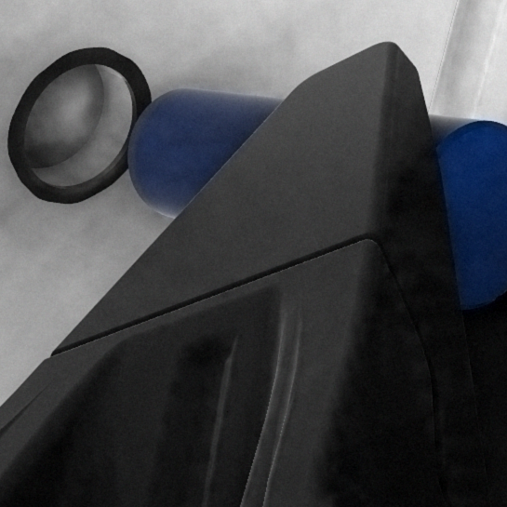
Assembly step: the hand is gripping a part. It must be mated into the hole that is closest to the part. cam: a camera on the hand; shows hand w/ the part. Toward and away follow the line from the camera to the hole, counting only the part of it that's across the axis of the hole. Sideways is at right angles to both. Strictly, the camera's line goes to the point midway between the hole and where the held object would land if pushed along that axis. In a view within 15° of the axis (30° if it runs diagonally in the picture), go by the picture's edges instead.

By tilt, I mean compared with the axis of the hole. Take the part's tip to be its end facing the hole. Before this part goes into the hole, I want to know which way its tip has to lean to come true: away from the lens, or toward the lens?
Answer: Toward the lens

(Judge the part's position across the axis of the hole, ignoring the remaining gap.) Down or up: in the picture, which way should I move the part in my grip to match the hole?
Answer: down

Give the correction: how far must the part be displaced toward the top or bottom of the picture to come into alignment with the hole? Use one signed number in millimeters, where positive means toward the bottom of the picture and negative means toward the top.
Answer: +3.5 mm

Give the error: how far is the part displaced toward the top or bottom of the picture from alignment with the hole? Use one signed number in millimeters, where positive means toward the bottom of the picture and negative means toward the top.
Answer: -3.5 mm

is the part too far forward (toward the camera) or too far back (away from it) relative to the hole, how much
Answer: too far back, 3.7 mm

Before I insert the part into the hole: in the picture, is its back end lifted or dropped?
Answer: Lifted

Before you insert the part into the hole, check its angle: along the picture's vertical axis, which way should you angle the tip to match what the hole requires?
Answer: Up
